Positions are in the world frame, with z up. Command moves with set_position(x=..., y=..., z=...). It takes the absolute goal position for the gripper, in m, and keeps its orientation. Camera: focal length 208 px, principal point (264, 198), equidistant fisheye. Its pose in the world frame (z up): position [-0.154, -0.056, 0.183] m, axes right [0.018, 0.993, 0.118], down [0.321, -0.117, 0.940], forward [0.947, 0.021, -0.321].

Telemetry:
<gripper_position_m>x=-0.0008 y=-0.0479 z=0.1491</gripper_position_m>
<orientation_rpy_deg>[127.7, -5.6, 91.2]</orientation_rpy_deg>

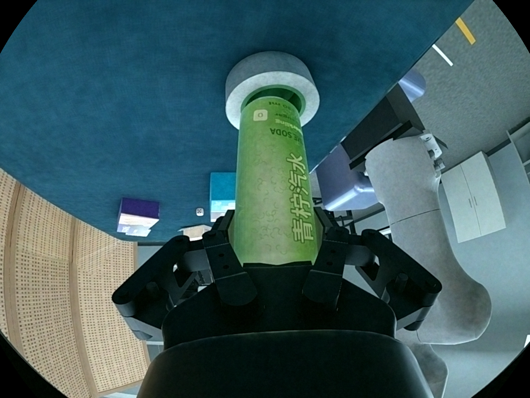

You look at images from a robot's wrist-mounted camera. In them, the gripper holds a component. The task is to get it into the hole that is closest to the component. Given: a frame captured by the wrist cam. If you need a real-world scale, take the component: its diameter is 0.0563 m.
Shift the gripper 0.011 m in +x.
set_position(x=0.0102, y=-0.0479, z=0.1491)
